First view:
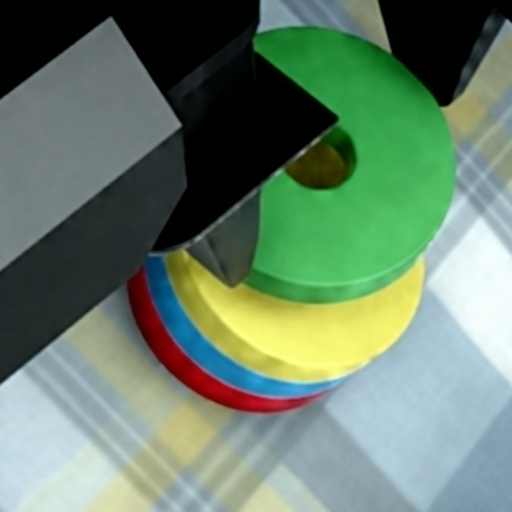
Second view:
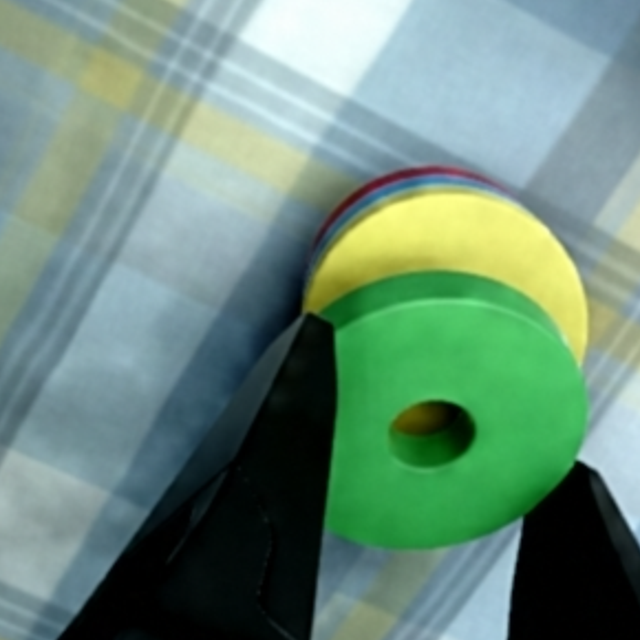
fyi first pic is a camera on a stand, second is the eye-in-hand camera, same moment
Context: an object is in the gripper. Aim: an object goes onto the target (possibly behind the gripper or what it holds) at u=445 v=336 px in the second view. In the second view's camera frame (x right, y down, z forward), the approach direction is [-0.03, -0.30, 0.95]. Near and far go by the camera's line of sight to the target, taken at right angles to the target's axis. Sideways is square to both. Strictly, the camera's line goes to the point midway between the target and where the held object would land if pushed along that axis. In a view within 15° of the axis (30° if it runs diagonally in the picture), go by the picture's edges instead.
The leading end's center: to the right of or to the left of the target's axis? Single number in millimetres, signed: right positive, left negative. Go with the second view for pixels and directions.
-5.8

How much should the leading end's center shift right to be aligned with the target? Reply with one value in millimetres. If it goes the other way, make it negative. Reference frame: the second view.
5.8

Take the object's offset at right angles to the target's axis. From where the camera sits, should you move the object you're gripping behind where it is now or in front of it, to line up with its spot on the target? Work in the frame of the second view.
In front

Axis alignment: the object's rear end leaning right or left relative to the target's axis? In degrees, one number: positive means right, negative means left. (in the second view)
0

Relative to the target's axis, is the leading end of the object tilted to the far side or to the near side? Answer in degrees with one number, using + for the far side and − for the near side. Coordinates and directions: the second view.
-15

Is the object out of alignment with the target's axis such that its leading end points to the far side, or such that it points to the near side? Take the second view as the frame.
near side
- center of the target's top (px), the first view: (305, 239)
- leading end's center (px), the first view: (308, 174)
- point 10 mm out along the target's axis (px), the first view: (333, 215)
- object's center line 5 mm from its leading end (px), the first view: (314, 161)
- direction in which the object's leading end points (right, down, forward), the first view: [-0.21, 0.31, 0.93]
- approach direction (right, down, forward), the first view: [-0.46, 0.31, 0.83]
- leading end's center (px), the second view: (422, 401)
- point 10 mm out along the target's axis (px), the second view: (453, 359)
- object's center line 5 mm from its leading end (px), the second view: (428, 423)
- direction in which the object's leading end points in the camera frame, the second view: [-0.10, -0.53, 0.84]
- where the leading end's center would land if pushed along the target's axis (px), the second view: (415, 371)
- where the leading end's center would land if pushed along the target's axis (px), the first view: (277, 203)

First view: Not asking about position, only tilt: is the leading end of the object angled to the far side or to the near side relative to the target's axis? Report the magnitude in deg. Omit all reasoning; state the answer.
far side, 11°
